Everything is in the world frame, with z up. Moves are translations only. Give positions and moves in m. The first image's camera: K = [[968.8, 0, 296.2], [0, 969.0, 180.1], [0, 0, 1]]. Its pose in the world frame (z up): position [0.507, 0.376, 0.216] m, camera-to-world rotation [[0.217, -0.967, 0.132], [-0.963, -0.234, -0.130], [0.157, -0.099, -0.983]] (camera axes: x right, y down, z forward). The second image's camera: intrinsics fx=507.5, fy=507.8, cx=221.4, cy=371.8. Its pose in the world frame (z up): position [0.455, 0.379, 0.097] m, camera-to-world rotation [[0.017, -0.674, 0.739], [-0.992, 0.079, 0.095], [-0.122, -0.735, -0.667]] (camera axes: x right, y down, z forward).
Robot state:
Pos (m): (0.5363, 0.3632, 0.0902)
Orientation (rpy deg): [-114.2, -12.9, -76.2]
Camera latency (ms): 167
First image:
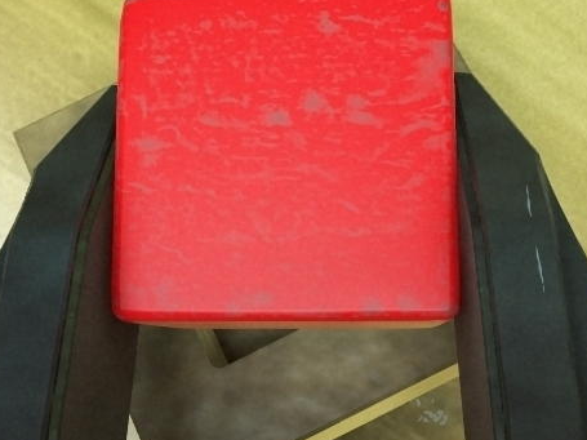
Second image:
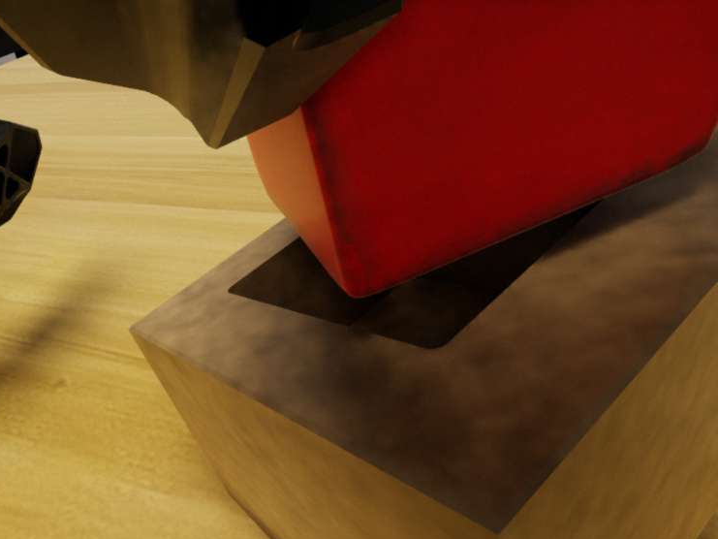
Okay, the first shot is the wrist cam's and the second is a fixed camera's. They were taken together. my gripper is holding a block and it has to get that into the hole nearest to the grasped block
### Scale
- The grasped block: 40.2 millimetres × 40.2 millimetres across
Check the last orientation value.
[-114.2, -12.9, -76.2]
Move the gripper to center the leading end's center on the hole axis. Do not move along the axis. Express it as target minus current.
(0.0004, 0.0051, -0.0016)
